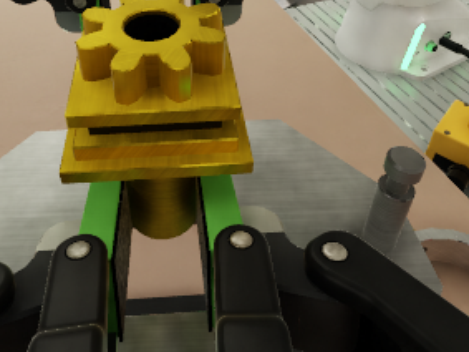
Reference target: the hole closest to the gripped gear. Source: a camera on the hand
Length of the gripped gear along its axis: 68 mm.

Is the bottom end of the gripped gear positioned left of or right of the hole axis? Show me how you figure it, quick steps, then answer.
Leading end at (163, 206), hole at (159, 252)
Gap along the axis ≈ 13.3 mm
Pushed straight in, it lands at (165, 232)
Its miss has a component of 8.0 px right
Scale that way ≈ 3.16 px/mm
Offset = 8.0 / 3.16 = 2.5 mm
Answer: Right
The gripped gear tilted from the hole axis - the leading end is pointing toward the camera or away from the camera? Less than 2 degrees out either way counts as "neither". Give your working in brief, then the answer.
Leading end at (163, 206)
50 mm back along its center line: (155, 84)
If it were straight, that would be at (154, 78)
The difference has a component of 5.7 px toward the camera
At about 2.55 px/mm, that's 5.7 / 2.55 = 2.2 mm
Its rear end leans asin(2.2 / 50) = 3° that way, so its leading end points away from the camera
Answer: Away
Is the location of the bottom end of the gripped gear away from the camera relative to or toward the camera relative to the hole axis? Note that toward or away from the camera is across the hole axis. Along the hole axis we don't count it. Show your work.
Leading end at (163, 206), hole at (159, 252)
Gap along the axis ≈ 13.3 mm
Pushed straight in, it lands at (165, 232)
Its miss has a component of 18.7 px away from the camera
Scale that way ≈ 2.89 px/mm
Offset = 18.7 / 2.89 = 6.5 mm
Answer: Away
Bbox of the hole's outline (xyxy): [93, 199, 224, 318]
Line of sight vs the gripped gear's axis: 34 degrees
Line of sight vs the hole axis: 32 degrees
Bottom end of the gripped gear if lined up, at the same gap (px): (156, 226)
